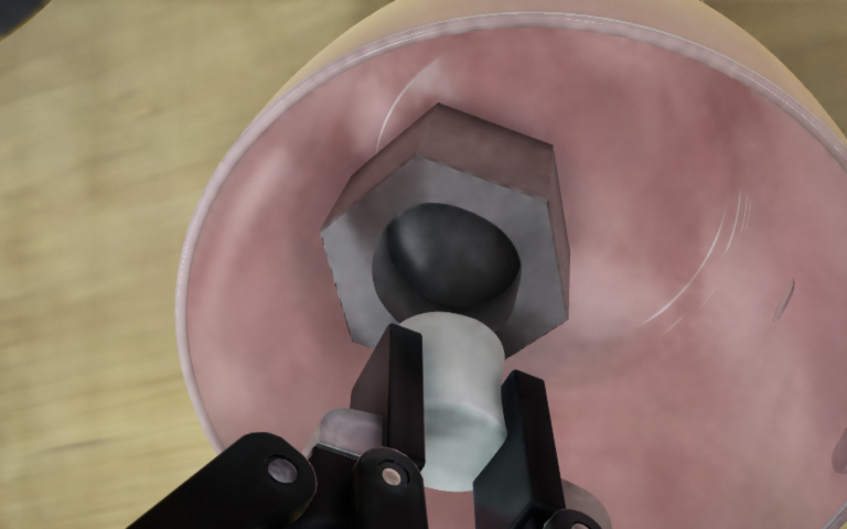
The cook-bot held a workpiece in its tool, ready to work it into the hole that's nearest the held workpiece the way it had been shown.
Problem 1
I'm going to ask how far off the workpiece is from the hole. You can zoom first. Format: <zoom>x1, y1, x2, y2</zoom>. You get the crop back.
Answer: <zoom>280, 129, 680, 529</zoom>
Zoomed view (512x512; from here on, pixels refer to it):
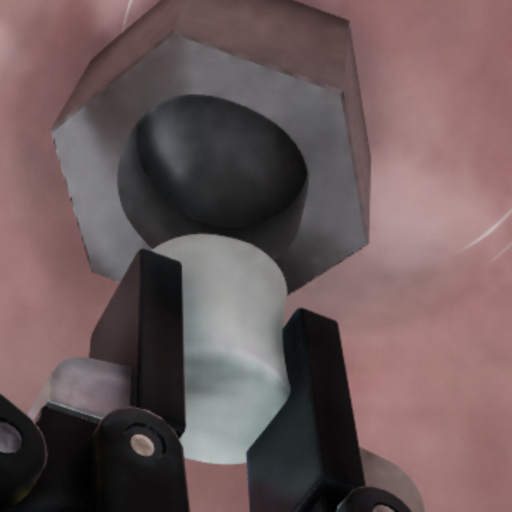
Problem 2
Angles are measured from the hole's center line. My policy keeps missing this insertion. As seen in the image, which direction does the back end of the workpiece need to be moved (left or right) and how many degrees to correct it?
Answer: Left, 9 degrees
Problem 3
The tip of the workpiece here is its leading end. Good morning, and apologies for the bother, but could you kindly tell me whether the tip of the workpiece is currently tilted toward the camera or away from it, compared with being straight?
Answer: Toward
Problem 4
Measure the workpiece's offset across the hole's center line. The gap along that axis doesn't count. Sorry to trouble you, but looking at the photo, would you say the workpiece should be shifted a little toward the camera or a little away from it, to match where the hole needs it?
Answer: toward
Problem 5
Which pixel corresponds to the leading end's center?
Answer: (205, 288)
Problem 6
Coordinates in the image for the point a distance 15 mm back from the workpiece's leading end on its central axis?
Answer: (204, 350)
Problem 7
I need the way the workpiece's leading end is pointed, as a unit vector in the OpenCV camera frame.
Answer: [0.03, -0.62, 0.78]
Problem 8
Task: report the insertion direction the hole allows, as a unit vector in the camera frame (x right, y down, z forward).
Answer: [0.15, -0.47, 0.87]
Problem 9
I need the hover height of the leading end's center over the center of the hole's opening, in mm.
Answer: 6.4
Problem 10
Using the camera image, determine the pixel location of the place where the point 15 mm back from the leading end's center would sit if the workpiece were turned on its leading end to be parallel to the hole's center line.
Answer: (193, 338)
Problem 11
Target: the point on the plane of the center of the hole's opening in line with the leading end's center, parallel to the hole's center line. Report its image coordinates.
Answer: (210, 268)
